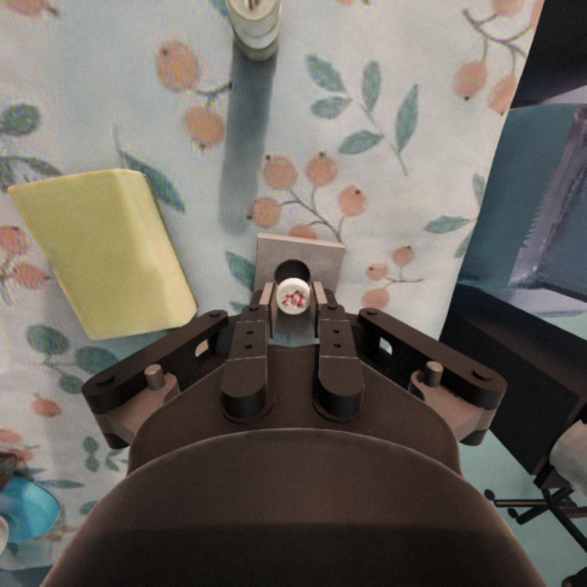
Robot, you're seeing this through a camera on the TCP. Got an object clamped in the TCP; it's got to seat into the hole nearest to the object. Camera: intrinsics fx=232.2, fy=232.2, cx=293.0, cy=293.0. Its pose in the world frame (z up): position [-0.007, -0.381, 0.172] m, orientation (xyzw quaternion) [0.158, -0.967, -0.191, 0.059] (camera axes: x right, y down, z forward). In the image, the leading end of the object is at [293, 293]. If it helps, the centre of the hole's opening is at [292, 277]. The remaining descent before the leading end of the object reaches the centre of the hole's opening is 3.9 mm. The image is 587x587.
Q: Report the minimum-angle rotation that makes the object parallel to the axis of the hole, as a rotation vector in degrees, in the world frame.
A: [2, -3, 0]
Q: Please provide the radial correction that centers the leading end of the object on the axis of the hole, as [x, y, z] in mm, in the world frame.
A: [4.2, -9.8, 0.0]
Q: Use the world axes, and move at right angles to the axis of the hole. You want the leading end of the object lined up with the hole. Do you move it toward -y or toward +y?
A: -y
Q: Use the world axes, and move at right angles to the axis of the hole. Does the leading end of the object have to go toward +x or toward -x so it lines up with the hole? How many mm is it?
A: 4.2 mm +x
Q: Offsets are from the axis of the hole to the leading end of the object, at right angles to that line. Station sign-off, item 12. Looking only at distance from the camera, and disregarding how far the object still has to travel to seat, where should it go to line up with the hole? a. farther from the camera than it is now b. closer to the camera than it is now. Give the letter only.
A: b
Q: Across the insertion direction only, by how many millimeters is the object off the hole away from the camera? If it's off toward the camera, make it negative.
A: +10.7 mm
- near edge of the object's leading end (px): [291, 277]
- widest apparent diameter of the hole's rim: 37 px
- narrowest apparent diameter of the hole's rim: 35 px
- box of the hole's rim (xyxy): [273, 259, 310, 294]
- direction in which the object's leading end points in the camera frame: [0.00, -0.41, 0.91]
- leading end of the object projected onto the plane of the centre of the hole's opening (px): [293, 291]
